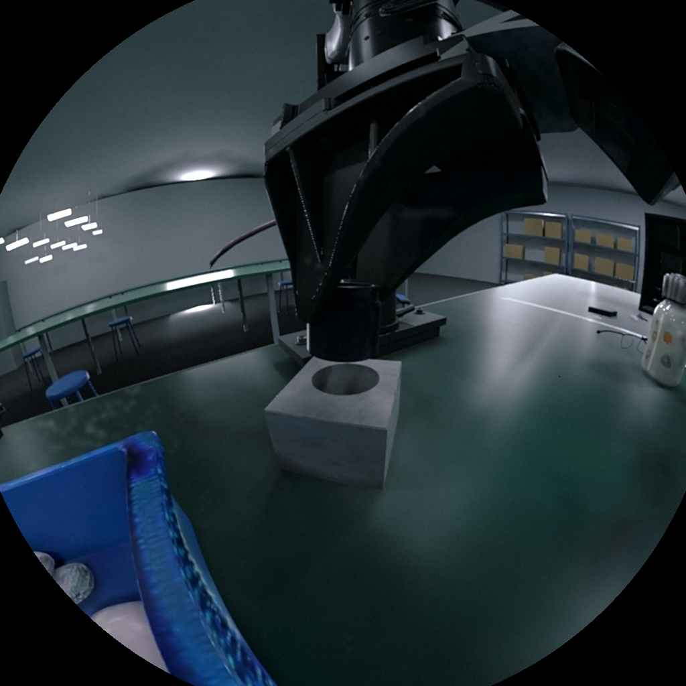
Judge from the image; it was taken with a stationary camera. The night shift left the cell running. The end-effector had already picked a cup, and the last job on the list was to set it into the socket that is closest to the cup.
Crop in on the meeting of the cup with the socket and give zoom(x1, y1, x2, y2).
zoom(280, 250, 460, 430)
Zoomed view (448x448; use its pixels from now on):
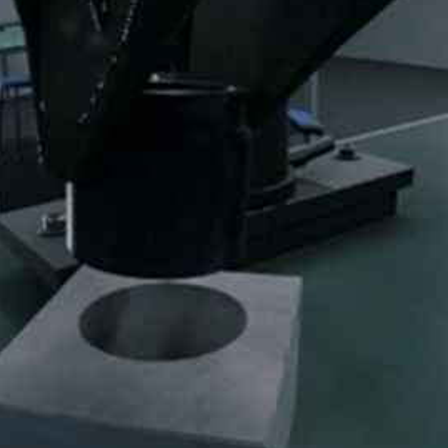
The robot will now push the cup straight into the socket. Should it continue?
No. Tilt the cup's top 4° left and 3° to the near side, pivoting on its bottom. Move the cup 0.7 mm right and 5.2 mm to the far side. Then slide it straight in.
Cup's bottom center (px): [155, 250]
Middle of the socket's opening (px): [162, 317]
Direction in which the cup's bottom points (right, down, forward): [-0.02, 0.95, 0.30]
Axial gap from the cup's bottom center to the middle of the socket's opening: 19.6 mm
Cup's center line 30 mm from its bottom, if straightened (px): [147, 115]
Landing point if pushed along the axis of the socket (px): [160, 328]
